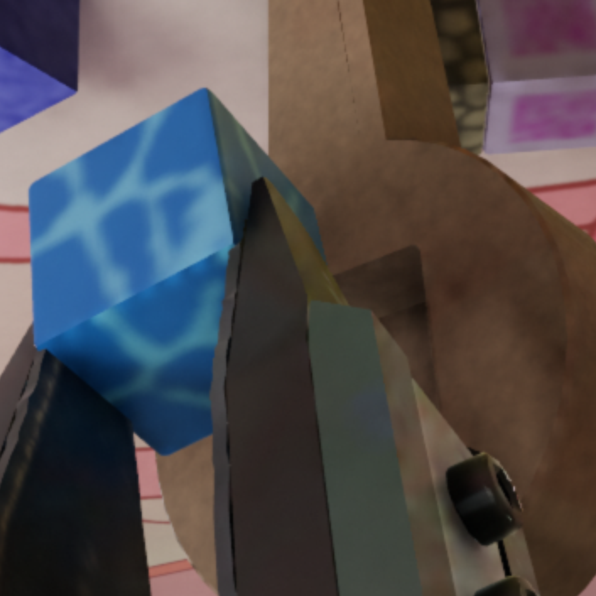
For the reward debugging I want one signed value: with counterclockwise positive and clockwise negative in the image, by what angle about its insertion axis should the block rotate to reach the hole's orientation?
-13°

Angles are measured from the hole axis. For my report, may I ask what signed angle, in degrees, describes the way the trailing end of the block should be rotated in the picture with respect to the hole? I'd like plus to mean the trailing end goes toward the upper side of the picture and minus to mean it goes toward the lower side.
-13°

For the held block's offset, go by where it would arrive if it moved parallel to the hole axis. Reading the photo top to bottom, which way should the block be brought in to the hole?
Toward the top

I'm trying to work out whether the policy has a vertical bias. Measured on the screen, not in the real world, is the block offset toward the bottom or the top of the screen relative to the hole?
Bottom

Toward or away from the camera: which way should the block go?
Away from the camera

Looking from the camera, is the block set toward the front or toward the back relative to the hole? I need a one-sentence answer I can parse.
It is set toward the front.
